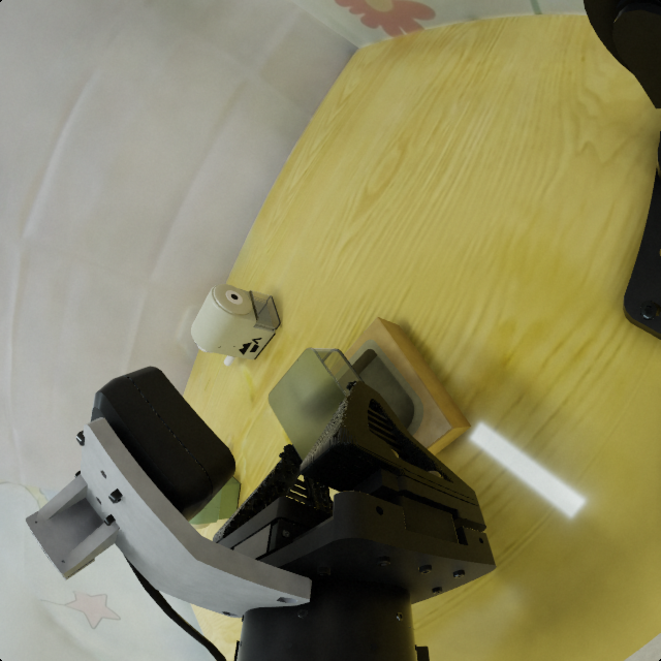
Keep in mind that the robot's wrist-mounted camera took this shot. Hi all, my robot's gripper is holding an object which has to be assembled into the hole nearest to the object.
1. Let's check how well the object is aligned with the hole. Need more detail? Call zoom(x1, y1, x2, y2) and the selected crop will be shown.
zoom(230, 360, 450, 580)
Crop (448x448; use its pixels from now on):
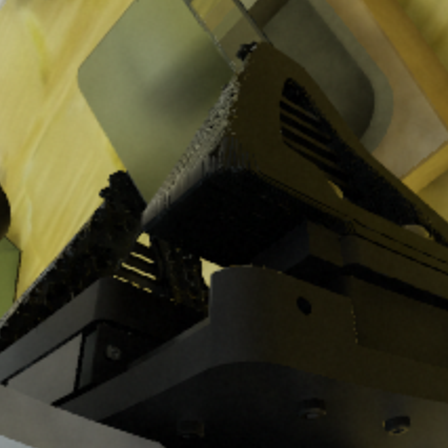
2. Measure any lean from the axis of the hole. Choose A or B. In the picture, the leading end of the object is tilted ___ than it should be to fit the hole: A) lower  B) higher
B
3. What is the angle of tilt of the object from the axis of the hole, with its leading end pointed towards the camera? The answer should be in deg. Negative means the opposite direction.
-9
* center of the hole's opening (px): (279,90)
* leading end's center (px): (221,100)
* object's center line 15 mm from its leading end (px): (188,108)
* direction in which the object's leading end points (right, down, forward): [0.61, 0.06, 0.79]
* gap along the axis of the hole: 25.4 mm
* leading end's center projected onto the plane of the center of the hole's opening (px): (278,103)
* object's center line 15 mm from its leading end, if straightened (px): (182,98)
